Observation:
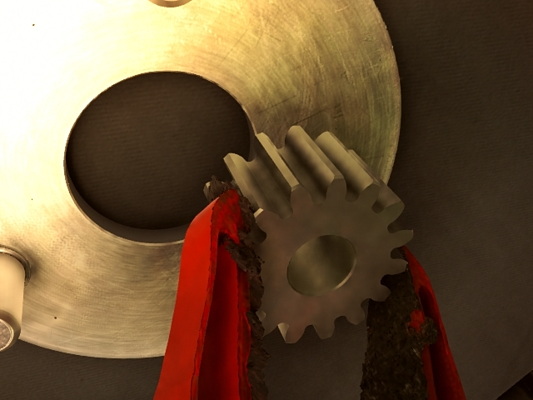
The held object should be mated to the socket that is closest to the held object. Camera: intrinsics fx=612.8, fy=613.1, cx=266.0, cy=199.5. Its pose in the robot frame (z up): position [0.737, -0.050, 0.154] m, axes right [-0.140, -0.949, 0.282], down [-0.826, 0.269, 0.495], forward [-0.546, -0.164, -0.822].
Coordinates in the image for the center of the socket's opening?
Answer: [165, 164]
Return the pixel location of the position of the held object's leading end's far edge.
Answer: [308, 267]
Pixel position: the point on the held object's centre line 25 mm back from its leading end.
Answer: [322, 265]
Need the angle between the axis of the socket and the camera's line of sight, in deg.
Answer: 28 degrees
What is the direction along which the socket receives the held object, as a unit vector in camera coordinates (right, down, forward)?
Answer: [-0.28, -0.50, 0.82]
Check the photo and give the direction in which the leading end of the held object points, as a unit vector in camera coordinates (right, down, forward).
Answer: [-0.29, -0.49, 0.82]
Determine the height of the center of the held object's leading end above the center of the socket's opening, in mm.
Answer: 26 mm
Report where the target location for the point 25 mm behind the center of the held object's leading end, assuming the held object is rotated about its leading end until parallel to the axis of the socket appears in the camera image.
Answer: [320, 266]
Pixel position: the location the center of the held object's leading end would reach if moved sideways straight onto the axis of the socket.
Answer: [182, 214]
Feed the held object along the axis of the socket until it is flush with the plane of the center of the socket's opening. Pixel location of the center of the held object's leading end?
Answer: [255, 159]
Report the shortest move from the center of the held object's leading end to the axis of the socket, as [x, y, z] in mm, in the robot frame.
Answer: [5.5, 24.1, 0.0]
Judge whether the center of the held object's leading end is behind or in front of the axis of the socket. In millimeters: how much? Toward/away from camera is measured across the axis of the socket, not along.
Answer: Behind, 10 mm
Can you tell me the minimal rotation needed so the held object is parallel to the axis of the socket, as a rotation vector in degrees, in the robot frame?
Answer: [-1, 0, 0]
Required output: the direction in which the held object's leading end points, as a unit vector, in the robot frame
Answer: [0.00, 0.01, -1.00]
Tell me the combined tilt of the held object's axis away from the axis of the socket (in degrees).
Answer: 1 degree
